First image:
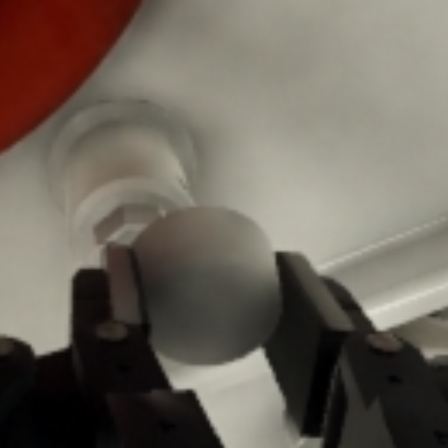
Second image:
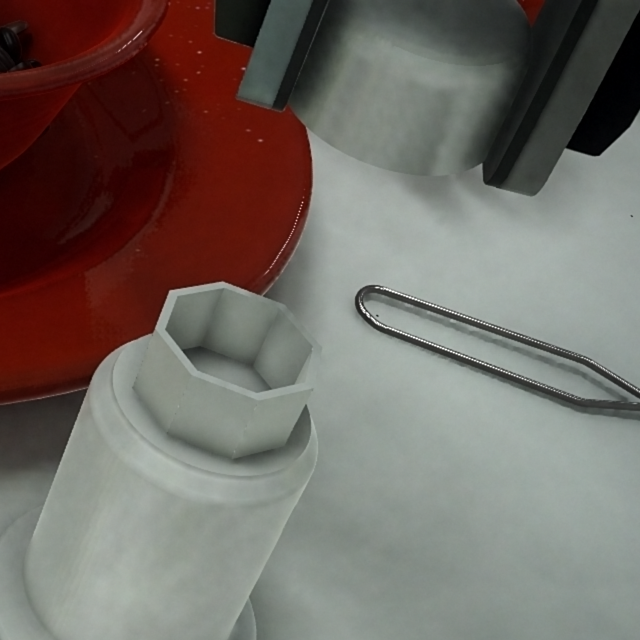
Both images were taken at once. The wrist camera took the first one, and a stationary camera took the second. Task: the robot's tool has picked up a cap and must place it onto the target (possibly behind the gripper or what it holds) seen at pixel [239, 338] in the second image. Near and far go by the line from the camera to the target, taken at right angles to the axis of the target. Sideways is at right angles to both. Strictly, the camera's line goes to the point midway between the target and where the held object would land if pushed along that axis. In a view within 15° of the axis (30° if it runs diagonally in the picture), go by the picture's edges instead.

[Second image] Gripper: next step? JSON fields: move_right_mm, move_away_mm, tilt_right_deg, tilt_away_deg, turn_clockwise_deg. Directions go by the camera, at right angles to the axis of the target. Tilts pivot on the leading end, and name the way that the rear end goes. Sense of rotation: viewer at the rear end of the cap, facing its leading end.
{"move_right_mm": -5.3, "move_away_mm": -19.8, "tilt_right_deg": 1, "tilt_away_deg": 7, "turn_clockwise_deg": 0}
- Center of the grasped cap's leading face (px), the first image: [198, 269]
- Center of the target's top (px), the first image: [140, 266]
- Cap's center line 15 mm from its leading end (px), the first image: [208, 314]
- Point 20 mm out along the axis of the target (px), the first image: [149, 307]
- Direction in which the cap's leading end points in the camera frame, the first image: [0.03, -0.56, 0.83]
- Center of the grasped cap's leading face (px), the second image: [389, 100]
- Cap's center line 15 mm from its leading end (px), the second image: [430, 10]
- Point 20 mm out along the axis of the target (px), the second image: [287, 231]
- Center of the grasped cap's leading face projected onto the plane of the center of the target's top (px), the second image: [303, 284]
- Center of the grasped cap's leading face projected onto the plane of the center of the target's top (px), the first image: [176, 201]
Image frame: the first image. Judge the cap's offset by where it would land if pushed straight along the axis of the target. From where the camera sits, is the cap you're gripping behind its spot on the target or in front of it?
In front
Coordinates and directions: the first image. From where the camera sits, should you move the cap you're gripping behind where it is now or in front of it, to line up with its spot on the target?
Behind
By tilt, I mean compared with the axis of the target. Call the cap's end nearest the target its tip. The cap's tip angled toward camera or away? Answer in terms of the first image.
toward
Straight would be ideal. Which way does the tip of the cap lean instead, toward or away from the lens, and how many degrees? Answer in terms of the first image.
Toward the lens, 6°
